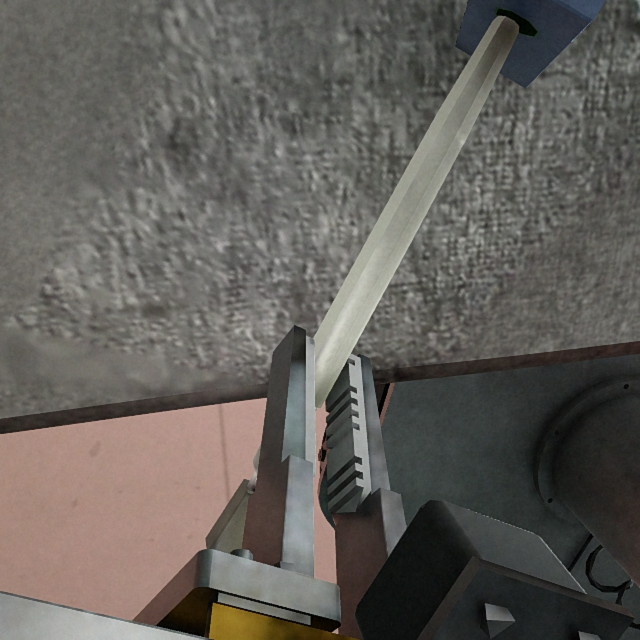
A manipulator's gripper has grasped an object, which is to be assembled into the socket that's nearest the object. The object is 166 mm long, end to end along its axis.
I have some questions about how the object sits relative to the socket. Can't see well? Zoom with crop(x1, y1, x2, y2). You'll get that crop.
crop(430, 0, 580, 150)
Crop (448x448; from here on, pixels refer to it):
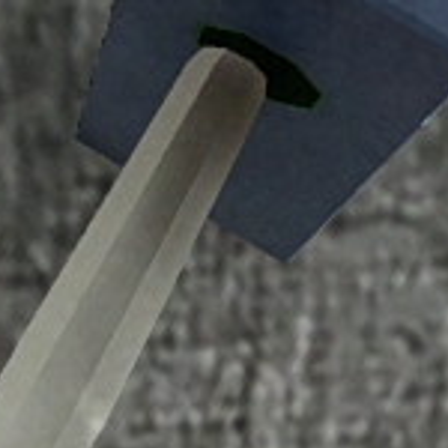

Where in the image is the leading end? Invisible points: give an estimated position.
(233, 66)

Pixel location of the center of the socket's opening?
(258, 68)

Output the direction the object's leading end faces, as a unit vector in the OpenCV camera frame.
[0.46, -0.87, -0.18]

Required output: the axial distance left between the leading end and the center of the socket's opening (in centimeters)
0.08 cm

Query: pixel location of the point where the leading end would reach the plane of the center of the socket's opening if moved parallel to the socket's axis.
(239, 57)

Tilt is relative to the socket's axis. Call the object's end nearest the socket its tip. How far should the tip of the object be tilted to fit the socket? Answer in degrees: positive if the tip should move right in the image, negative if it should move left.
+3°

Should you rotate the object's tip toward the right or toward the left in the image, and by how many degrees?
Toward the right, 3°

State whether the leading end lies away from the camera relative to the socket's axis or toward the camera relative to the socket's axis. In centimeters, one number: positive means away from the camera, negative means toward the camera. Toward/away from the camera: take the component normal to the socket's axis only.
0.02

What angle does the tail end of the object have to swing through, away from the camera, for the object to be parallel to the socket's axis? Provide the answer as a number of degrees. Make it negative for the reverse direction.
2

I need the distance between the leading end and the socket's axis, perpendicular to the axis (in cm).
0.18 cm
